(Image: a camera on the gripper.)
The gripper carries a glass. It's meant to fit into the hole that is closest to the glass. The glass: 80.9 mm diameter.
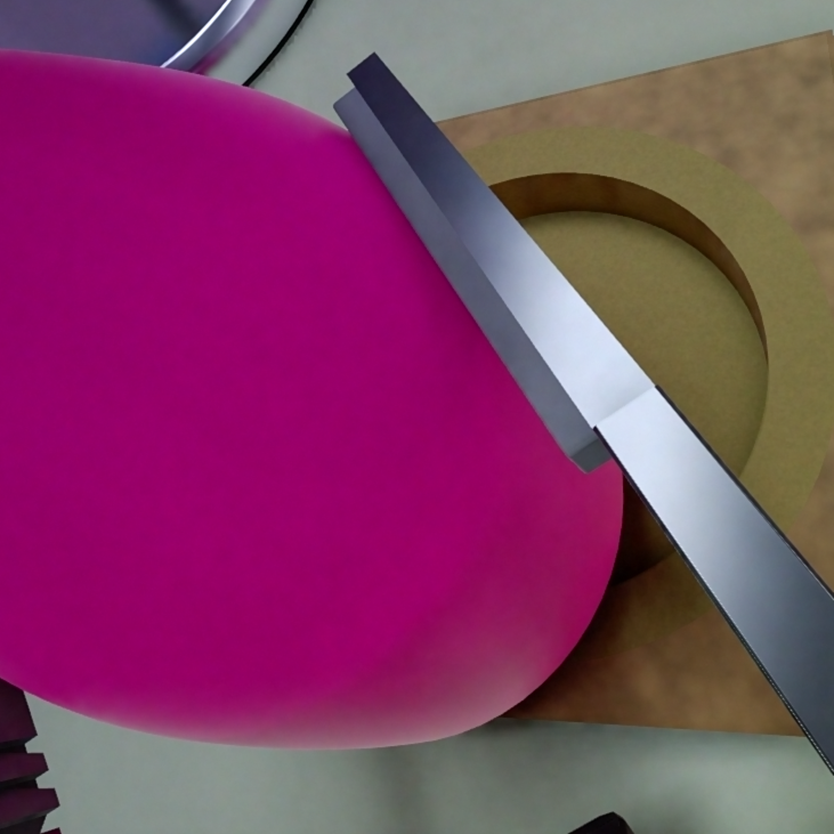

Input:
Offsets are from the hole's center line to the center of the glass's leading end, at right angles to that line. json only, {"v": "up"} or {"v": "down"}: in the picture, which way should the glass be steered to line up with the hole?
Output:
{"v": "up"}

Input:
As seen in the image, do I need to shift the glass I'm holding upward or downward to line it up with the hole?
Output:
upward

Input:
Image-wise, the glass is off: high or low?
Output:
Low

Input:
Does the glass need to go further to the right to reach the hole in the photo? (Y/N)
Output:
Y
